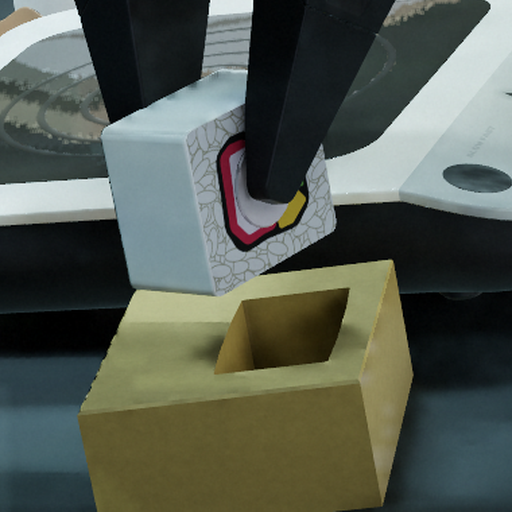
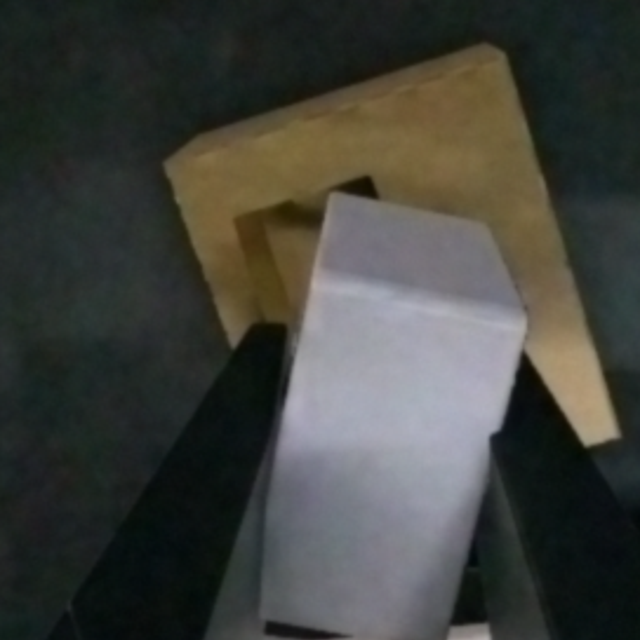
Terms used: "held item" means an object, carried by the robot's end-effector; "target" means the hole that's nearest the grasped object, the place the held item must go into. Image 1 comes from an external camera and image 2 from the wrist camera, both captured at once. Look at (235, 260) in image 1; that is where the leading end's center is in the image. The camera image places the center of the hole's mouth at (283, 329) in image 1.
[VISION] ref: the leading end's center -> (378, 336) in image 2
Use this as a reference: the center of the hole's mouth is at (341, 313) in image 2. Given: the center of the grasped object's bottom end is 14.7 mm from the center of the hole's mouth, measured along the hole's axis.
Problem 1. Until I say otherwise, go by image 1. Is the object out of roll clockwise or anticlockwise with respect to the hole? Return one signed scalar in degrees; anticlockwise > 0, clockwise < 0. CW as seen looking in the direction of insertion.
-30
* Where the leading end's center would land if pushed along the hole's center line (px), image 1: (250, 335)
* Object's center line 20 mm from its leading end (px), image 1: (215, 156)
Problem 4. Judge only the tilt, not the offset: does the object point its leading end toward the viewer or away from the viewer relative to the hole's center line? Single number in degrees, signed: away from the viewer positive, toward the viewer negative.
-1
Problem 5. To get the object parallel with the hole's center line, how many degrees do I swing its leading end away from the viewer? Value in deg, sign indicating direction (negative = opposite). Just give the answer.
+1
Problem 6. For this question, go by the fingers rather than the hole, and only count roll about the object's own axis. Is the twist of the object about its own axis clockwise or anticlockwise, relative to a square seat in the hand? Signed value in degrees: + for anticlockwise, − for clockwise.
-12
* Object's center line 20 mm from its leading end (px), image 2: (379, 415)
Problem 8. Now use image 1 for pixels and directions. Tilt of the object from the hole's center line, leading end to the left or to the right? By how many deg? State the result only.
0°
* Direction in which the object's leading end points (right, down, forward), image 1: [0.18, 0.94, 0.30]
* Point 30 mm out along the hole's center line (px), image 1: (254, 175)
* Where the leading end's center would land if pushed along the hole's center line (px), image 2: (379, 295)
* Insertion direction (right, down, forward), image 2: [0.00, -0.16, 0.99]
